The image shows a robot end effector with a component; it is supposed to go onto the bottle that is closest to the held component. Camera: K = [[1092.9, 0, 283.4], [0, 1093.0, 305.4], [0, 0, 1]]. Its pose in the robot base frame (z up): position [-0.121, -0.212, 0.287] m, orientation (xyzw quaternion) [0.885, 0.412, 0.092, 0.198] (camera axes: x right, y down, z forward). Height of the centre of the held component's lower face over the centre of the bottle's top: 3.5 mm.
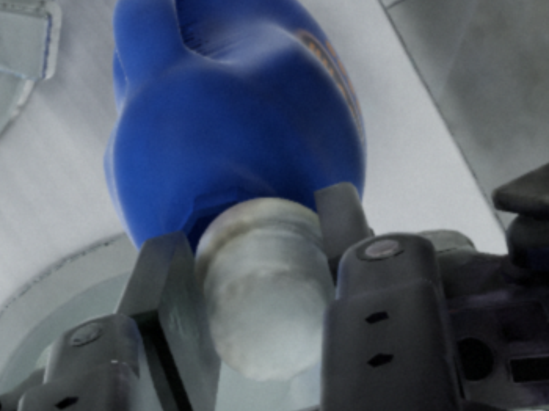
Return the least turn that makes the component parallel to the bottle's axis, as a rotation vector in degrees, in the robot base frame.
[1, -2, 0]

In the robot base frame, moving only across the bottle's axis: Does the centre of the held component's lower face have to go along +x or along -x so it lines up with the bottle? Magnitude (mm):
4.6 mm -x

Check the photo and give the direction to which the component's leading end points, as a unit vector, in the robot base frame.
[-0.04, -0.01, -1.00]

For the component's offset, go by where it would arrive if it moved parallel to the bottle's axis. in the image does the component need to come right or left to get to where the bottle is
left

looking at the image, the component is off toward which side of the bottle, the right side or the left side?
the right side

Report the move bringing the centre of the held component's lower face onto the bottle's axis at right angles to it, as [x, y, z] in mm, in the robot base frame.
[-4.6, -5.0, 0.0]

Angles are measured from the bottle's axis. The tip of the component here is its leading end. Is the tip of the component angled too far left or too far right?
Too far left

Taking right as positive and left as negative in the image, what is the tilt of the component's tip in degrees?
-2°

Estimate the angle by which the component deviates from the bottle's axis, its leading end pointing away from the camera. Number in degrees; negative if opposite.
-1

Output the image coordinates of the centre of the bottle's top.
[229, 255]

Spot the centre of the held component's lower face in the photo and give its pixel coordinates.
[268, 264]

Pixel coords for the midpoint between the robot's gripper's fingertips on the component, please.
[264, 266]

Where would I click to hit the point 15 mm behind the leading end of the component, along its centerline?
[270, 303]

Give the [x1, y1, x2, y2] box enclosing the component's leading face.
[195, 196, 340, 329]

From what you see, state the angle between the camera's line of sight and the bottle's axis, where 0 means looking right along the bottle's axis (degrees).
23

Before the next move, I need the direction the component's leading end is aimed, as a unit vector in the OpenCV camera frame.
[-0.03, -0.44, 0.90]

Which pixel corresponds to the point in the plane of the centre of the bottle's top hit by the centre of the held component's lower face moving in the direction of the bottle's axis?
[268, 257]

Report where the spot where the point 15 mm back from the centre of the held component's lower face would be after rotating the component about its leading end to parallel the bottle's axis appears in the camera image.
[266, 302]
